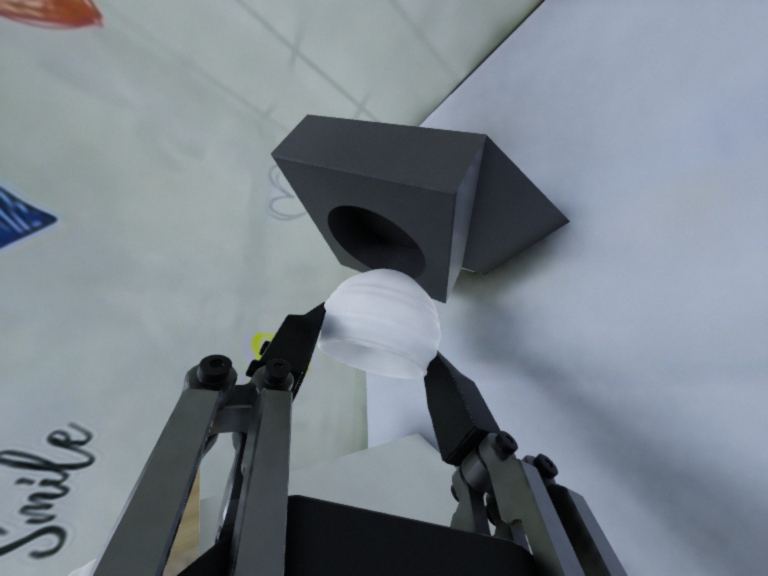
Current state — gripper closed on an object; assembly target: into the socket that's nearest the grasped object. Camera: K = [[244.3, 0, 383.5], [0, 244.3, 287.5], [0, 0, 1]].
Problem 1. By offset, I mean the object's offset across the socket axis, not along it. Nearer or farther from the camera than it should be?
nearer
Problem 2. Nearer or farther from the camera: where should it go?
farther
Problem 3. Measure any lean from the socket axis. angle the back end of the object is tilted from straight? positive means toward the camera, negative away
+11°
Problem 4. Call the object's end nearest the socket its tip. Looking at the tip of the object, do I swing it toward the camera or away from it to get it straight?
Toward
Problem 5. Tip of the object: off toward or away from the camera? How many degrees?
Away, 11°
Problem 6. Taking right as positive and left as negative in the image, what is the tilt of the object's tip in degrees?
-10°
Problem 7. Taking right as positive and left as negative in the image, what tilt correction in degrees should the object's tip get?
10°
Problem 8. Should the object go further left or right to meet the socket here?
left
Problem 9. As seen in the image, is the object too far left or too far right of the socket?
Too far right
